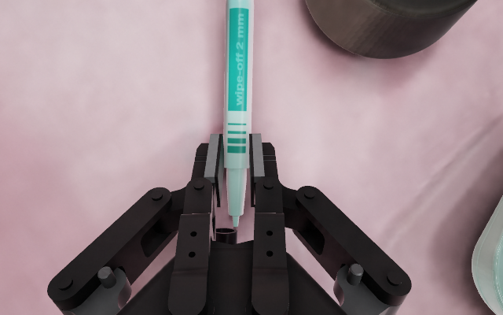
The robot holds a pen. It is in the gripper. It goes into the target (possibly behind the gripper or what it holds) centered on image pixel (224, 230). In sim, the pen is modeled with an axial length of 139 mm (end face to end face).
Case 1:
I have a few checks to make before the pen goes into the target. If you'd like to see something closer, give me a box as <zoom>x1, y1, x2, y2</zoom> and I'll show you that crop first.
<zoom>180, 170, 280, 270</zoom>
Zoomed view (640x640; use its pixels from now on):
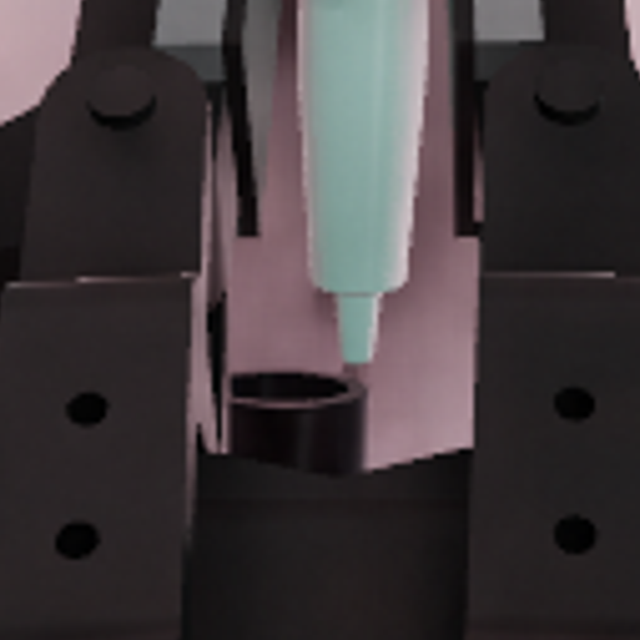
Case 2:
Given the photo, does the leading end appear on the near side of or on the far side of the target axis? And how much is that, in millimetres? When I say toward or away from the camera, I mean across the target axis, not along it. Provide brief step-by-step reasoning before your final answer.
Leading end at (356, 362), target at (283, 387)
Gap along the axis ≈ 1.5 mm
Pushed straight in, it lands at (356, 377)
Its miss has a component of 11.1 px to the far side
Scale that way ≈ 2.36 px/mm
Offset = 11.1 / 2.36 = 4.7 mm
Answer: 4.7 mm to the far side
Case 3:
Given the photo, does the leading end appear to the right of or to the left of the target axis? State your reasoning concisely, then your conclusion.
Leading end at (356, 362), target at (283, 387)
Gap along the axis ≈ 1.5 mm
Pushed straight in, it lands at (356, 377)
Its miss has a component of 72.2 px right
Scale that way ≈ 10.6 px/mm
Offset = 72.2 / 10.6 = 6.8 mm
Answer: Right
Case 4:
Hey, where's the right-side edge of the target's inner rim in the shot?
(349, 388)
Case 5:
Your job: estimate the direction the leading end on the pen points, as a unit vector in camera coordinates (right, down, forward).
[-0.02, 0.99, 0.11]
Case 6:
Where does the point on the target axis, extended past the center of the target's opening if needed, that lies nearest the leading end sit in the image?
(284, 371)
